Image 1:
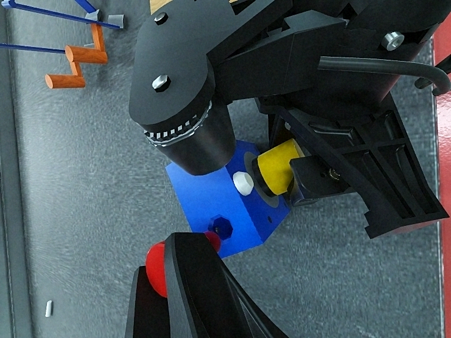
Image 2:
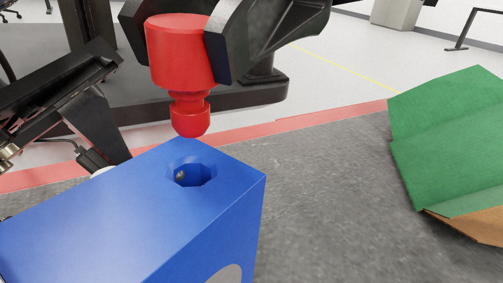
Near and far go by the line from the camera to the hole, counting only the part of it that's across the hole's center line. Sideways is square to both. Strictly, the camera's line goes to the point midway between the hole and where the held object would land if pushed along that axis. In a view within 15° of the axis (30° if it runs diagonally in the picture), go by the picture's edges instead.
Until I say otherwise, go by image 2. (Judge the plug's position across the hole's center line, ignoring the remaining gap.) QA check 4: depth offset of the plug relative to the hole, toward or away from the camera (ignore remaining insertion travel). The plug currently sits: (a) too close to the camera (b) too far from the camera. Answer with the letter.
b

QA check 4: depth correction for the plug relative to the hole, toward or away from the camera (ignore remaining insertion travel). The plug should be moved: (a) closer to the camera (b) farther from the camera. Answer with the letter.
a

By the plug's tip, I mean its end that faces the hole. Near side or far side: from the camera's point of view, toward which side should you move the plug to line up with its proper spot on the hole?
Near side

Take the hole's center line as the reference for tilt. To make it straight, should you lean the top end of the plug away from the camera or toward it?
away
